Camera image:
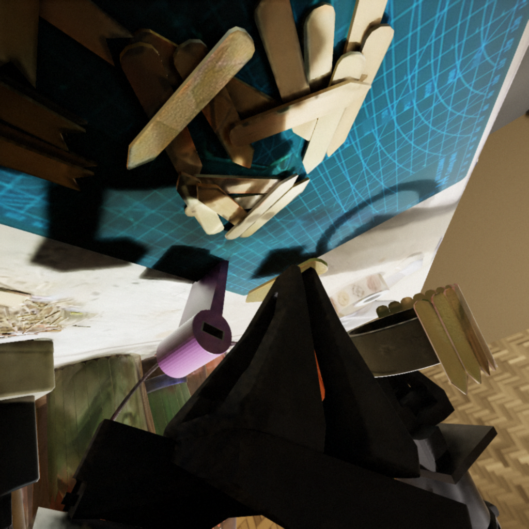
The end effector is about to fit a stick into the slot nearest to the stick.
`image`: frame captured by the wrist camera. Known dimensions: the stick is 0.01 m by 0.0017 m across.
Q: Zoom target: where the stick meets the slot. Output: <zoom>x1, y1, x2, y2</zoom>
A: <zoom>190, 260, 290, 360</zoom>
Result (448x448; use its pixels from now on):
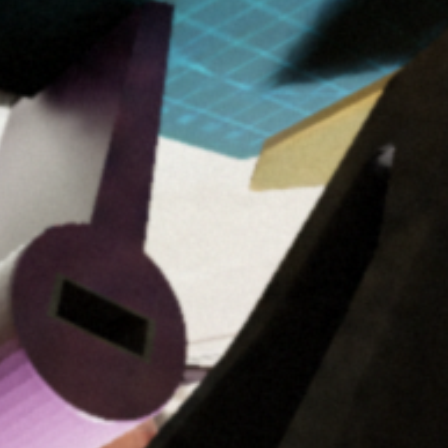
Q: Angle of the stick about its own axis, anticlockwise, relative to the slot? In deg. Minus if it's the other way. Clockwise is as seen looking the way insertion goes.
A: 2
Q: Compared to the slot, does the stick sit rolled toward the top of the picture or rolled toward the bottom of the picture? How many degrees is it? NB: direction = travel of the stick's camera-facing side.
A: down, 2 degrees
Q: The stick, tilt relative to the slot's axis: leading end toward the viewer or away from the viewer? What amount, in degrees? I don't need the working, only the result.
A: away, 11 degrees
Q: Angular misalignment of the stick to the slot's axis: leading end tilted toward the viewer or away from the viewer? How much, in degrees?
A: away, 11 degrees
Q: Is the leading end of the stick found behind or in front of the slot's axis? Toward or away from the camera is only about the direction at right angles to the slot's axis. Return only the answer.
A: behind
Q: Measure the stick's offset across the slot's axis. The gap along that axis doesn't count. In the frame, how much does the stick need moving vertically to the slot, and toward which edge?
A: 3.4 mm, toward the bottom edge
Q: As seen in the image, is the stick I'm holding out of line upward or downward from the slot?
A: upward
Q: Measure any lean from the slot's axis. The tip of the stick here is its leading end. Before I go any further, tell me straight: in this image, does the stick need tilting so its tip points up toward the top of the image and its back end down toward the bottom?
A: No
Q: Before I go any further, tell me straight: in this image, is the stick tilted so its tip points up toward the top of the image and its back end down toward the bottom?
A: Yes
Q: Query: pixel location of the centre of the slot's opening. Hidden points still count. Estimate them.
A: (103, 318)
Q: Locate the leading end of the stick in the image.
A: (252, 184)
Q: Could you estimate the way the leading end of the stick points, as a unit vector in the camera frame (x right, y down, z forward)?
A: [-0.63, 0.37, 0.68]
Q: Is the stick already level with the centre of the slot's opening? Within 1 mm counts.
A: no
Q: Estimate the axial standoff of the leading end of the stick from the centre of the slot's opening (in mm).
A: 30.8 mm
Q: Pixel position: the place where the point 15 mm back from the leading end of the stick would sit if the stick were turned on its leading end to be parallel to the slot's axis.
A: (333, 127)
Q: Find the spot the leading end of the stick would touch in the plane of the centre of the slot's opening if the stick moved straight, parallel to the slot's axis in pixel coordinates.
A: (107, 286)
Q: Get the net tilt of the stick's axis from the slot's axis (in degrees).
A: 12 degrees
